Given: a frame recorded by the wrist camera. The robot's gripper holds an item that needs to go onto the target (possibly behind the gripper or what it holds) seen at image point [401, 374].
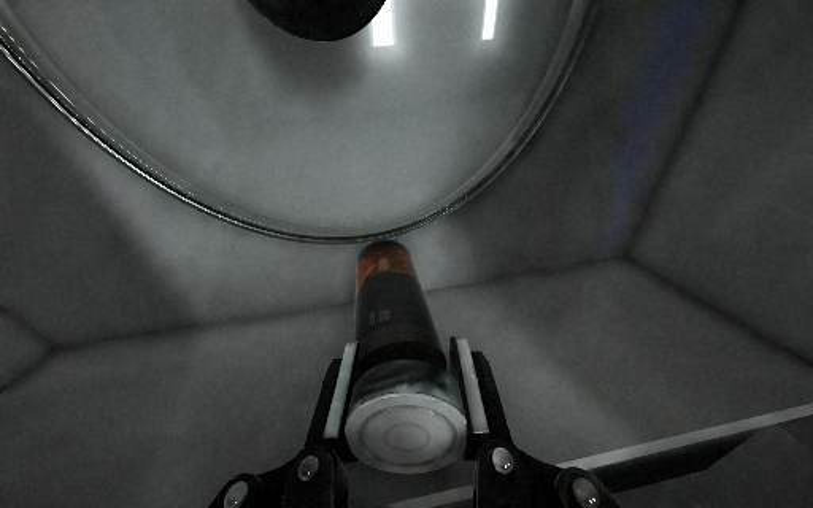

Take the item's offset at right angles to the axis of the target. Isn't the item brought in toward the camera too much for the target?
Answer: Yes
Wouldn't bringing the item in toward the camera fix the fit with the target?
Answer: No
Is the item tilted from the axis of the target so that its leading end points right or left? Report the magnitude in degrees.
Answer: 9 deg right
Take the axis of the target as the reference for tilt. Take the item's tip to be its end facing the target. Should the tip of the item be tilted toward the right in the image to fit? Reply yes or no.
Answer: no
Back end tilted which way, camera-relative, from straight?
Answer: Toward the camera.
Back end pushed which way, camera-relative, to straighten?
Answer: Away from the camera.
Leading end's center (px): [407, 400]
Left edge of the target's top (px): [353, 383]
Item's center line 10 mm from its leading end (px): [407, 429]
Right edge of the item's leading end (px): [462, 397]
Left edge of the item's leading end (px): [353, 403]
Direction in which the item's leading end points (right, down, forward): [0.01, -0.40, 0.92]
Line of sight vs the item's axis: 54 deg
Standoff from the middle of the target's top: 0.0135 m
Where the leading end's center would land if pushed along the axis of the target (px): [402, 367]
